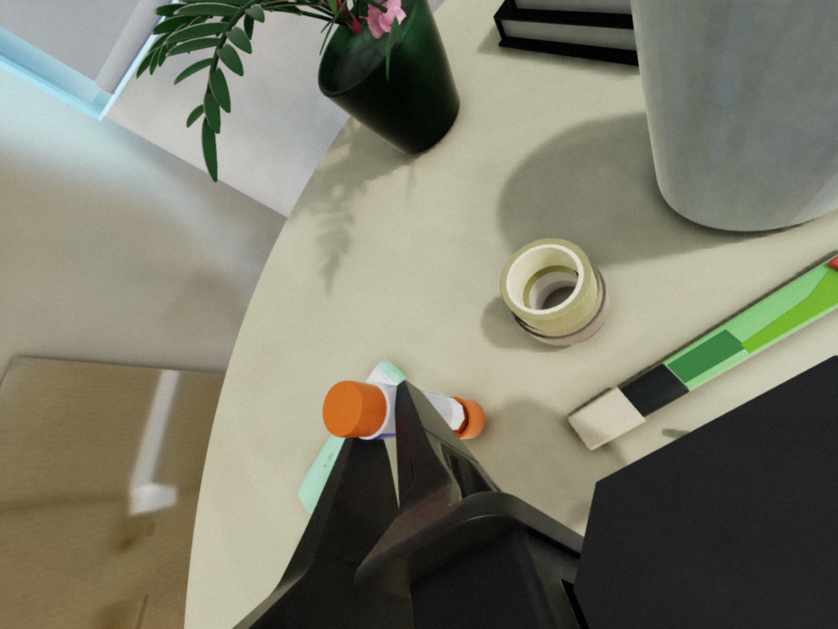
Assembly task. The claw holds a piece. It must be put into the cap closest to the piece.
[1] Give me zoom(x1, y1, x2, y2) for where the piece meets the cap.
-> zoom(400, 380, 500, 480)
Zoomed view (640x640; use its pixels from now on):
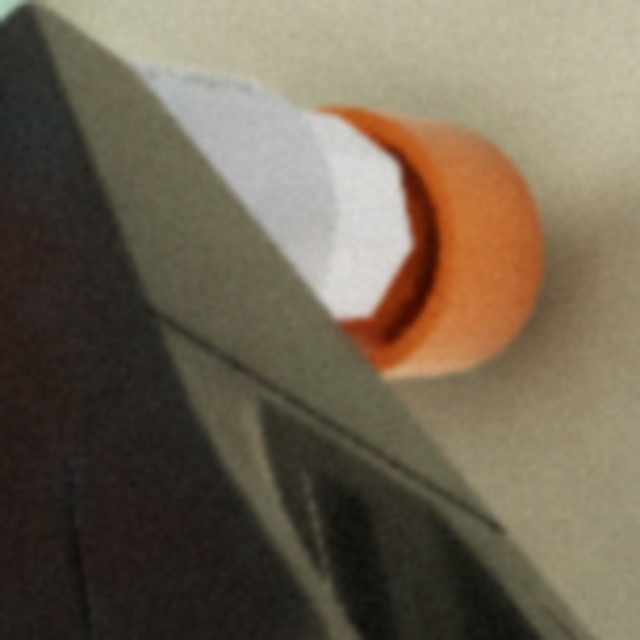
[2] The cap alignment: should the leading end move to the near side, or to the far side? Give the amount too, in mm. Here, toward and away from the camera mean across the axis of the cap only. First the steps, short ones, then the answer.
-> Leading end at (318, 221), cap at (338, 241)
Gap along the axis ≈ 2.5 mm
Pushed straight in, it lands at (333, 221)
Its miss has a component of 5.3 px to the far side
Scale that way ≈ 10.82 px/mm
Offset = 5.3 / 10.82 = 0.5 mm
So: 0.5 mm to the near side
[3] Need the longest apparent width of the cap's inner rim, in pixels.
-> 232
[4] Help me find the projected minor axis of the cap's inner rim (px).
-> 196
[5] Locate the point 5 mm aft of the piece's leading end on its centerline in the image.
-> (289, 219)
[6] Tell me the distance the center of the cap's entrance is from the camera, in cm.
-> 18.1 cm
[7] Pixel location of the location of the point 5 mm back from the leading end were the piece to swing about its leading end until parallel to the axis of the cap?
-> (288, 219)
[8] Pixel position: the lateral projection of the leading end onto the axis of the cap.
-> (323, 240)
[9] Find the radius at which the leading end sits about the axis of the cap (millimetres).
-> 1.6
